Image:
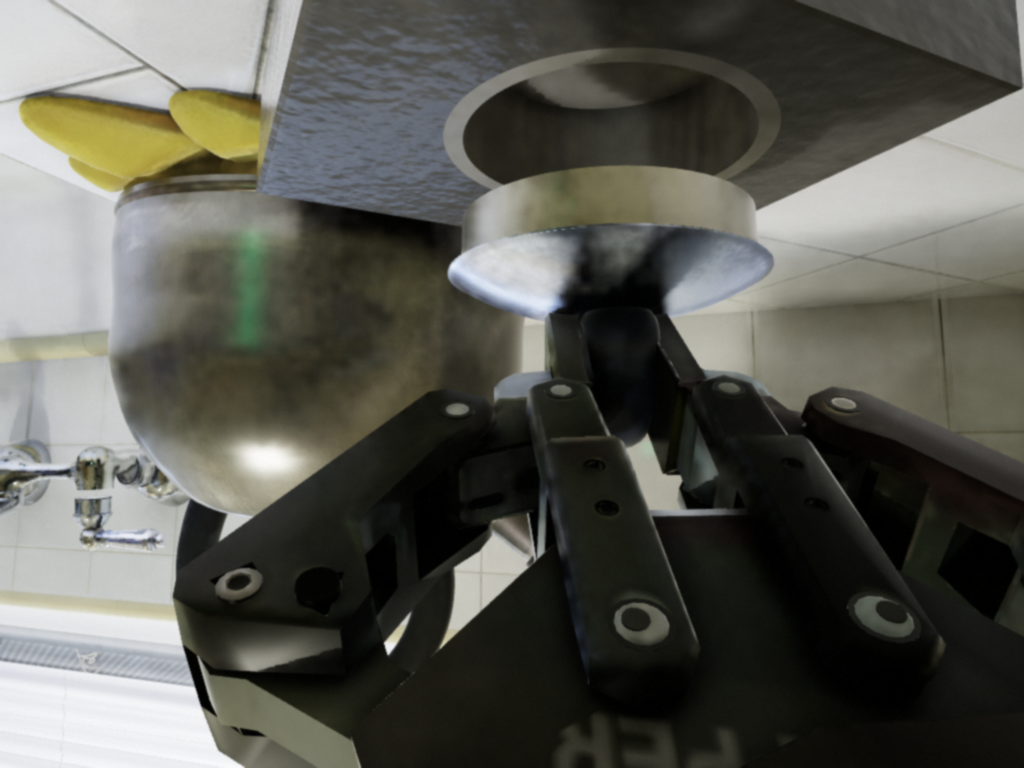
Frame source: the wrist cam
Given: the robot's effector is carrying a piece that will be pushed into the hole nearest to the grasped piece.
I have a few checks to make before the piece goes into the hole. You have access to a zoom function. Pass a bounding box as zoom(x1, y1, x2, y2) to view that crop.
zoom(220, 0, 850, 630)
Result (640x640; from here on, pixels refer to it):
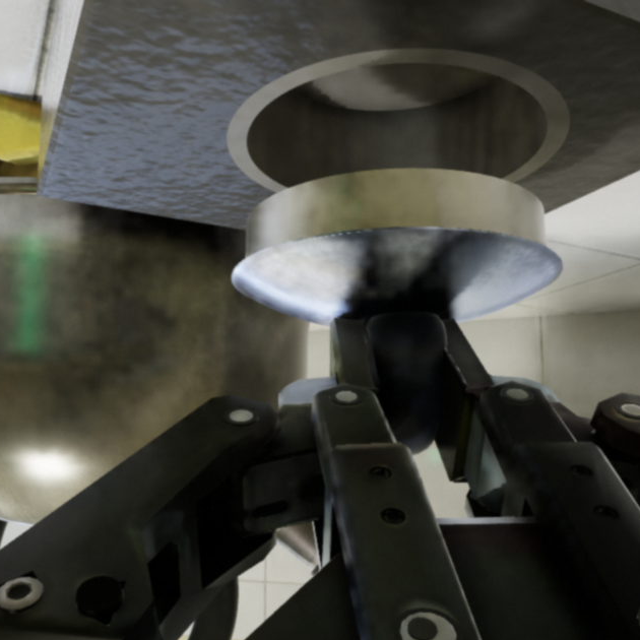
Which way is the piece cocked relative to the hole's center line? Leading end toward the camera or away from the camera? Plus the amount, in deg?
1° toward
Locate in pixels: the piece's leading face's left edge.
[248, 234]
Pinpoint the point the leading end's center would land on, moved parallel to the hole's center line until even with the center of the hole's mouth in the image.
[390, 119]
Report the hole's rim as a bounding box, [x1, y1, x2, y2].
[247, 63, 547, 204]
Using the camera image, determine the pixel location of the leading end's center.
[391, 228]
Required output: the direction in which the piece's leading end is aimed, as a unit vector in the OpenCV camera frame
[0.00, -0.99, 0.11]
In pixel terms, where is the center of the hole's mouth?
[392, 147]
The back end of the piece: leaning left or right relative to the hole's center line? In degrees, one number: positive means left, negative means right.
0
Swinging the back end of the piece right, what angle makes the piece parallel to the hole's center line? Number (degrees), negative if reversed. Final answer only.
0
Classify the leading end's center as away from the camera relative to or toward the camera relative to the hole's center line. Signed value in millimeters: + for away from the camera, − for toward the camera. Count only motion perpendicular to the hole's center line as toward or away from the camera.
-14.6
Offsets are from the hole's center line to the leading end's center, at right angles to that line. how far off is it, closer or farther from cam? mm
closer, 14.6 mm
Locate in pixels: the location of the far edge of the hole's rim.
[393, 204]
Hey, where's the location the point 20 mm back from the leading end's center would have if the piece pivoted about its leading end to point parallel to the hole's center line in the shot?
[391, 311]
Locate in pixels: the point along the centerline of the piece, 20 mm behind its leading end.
[392, 312]
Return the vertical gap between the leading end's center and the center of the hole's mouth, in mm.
27.1
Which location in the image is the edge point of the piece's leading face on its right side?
[541, 222]
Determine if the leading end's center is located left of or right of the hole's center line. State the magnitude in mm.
0.6 mm left
